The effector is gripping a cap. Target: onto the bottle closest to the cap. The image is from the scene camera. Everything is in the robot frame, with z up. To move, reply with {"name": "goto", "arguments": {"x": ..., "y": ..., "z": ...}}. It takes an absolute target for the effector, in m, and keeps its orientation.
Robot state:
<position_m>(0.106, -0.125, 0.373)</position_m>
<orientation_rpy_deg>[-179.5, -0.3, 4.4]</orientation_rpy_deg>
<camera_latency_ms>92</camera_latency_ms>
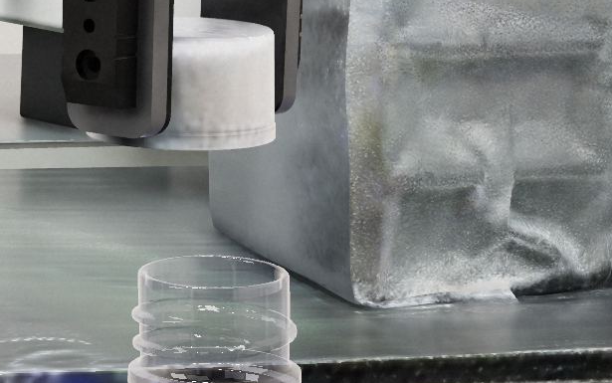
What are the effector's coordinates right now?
(0.106, -0.125, 0.373)
